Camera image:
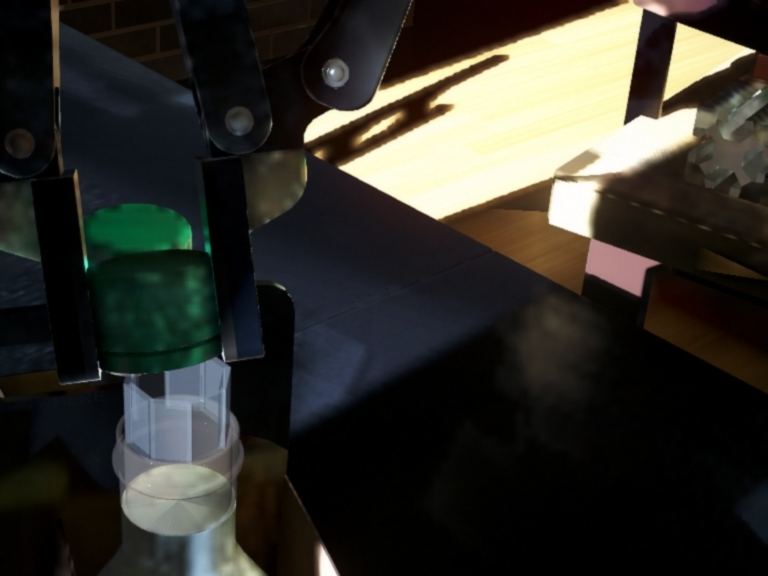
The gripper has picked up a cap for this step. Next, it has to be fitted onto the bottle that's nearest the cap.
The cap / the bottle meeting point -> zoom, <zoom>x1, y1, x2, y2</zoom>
<zoom>60, 140, 350, 430</zoom>
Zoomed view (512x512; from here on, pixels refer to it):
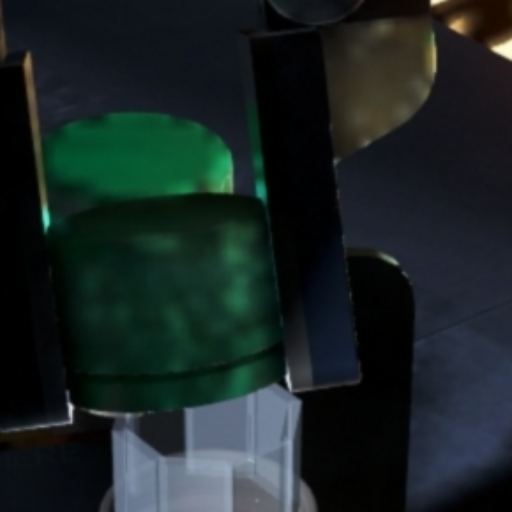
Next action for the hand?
Tilt the cap's top 6 degrees right and 17 degrees to the near side, pivoting on its bottom. Move the cap 3.0 mm right. Then guide it straight on.
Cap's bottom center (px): (178, 376)
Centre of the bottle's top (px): (206, 415)
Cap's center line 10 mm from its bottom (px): (166, 286)
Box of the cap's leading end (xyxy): [59, 343, 295, 414]
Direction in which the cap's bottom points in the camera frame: [0.08, 0.97, 0.24]
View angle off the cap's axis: 74 degrees
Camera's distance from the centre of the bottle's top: 25.9 cm
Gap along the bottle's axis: 5.6 mm
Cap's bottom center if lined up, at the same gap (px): (206, 371)
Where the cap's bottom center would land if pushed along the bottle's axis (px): (178, 420)
